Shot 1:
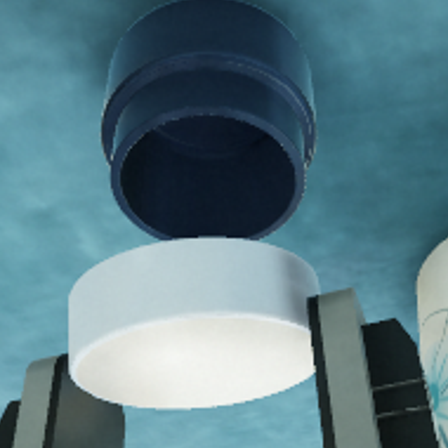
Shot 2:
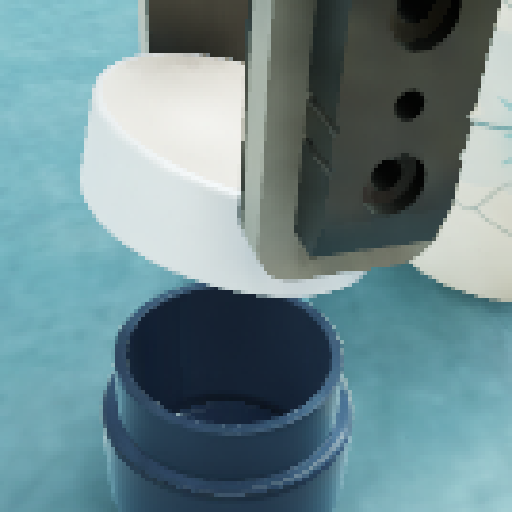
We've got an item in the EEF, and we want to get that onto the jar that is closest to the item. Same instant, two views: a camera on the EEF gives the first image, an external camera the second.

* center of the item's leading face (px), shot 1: (195, 299)
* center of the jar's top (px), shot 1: (208, 185)
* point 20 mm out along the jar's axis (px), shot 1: (206, 268)
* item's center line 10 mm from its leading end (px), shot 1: (199, 356)
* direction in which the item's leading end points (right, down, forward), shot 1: [-0.10, -0.89, 0.44]
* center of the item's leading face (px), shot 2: (231, 208)
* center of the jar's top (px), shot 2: (229, 350)
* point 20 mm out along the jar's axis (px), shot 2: (232, 242)
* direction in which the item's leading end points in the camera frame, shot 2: [-0.27, 0.71, 0.65]
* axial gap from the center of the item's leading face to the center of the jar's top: 27 mm
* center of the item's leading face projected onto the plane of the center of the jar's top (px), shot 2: (228, 357)
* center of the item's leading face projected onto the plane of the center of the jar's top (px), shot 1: (198, 185)

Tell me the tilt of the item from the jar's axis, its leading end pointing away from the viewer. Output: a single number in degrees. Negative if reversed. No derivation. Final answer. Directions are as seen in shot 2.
-5

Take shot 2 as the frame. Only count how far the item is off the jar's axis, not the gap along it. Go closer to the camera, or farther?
Farther.

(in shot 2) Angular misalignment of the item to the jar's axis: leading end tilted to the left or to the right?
left

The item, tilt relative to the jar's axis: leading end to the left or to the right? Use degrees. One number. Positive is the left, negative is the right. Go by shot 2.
+13

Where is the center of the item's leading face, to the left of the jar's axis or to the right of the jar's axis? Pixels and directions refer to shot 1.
left

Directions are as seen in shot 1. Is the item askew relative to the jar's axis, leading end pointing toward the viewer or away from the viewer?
toward

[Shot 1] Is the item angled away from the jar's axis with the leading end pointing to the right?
no

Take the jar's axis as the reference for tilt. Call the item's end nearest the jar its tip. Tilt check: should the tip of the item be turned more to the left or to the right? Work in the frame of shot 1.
right
